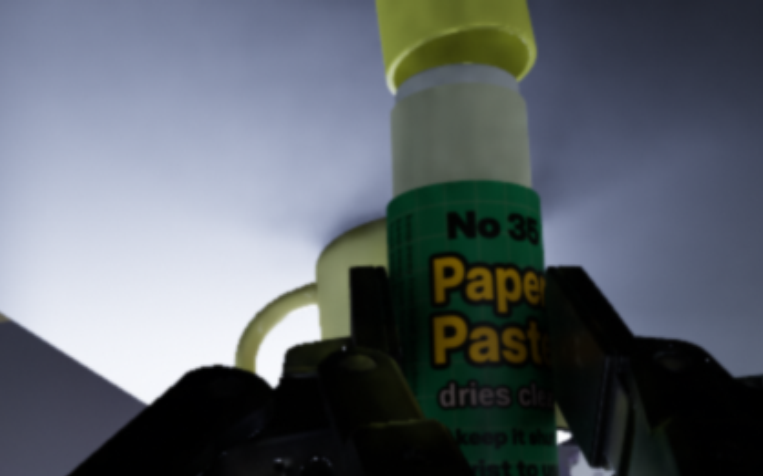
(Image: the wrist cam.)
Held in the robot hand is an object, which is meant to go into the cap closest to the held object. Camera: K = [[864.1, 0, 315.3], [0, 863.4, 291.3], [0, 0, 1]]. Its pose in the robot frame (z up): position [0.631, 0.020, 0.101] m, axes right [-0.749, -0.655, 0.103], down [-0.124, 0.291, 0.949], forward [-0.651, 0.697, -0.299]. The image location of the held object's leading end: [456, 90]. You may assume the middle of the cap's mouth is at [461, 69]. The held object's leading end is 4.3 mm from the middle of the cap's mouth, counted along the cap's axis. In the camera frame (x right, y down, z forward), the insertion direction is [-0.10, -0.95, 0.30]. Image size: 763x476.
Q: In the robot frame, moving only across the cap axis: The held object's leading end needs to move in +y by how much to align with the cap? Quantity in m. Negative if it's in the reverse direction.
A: -0.0015
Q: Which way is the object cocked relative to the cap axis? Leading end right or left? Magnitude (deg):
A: Right, 6°
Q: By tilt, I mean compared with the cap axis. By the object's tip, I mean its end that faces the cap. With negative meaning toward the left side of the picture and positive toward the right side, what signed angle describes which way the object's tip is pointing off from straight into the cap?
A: +6°
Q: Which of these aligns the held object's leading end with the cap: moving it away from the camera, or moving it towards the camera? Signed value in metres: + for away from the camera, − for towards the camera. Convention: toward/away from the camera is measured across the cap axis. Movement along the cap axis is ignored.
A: -0.0003
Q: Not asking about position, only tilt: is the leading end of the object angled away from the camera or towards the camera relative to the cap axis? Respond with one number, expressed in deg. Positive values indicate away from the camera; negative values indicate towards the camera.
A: -3
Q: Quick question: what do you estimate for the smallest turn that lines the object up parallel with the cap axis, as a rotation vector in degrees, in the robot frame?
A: [7, -1, 0]
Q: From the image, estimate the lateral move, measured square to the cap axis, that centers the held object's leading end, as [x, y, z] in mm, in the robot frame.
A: [-0.8, -1.5, 0.0]
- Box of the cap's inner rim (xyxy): [393, 29, 530, 104]
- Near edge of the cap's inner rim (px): [454, 32]
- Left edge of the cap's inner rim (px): [393, 84]
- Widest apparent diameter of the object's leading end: 124 px
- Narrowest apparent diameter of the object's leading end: 54 px
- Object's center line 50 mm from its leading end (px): [468, 333]
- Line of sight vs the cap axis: 60°
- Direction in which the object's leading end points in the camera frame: [-0.01, -0.98, 0.22]
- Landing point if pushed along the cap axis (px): [452, 72]
